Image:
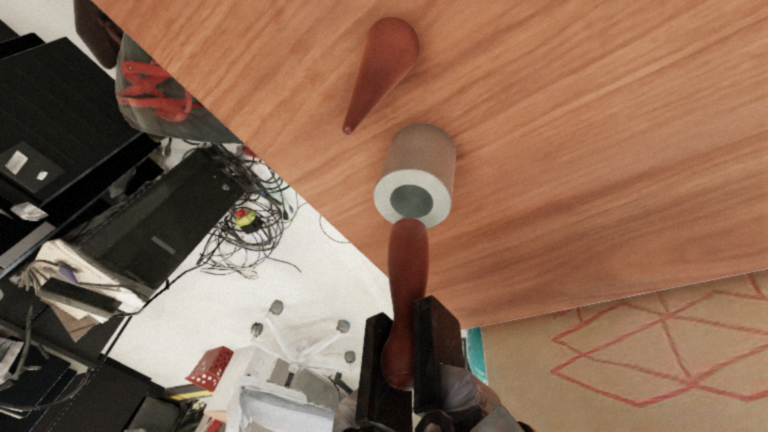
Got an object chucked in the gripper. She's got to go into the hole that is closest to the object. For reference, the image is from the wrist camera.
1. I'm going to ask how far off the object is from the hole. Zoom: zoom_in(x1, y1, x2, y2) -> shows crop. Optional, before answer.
zoom_in(320, 130, 550, 360)
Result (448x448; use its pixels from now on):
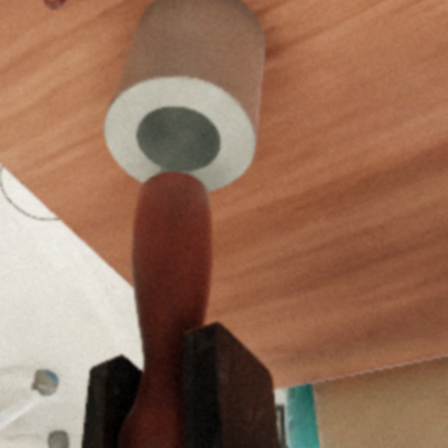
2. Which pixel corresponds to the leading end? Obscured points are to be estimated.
(173, 197)
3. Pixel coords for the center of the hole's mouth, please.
(178, 140)
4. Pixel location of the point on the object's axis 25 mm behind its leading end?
(172, 277)
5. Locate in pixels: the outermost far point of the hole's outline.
(171, 170)
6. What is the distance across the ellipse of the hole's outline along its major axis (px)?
85
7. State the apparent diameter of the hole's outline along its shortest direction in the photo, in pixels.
64
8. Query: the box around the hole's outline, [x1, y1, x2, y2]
[136, 106, 220, 171]
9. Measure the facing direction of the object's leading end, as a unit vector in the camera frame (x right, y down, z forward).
[0.06, -0.66, 0.75]
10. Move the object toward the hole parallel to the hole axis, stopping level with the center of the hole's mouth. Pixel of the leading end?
(177, 175)
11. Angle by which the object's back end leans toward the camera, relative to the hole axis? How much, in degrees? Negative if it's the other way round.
3.0
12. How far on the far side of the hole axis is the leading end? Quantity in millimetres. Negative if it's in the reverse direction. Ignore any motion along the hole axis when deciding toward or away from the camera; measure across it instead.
12
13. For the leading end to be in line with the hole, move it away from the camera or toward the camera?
toward
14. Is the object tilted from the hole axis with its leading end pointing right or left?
left
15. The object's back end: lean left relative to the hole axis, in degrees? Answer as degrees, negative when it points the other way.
-7.6
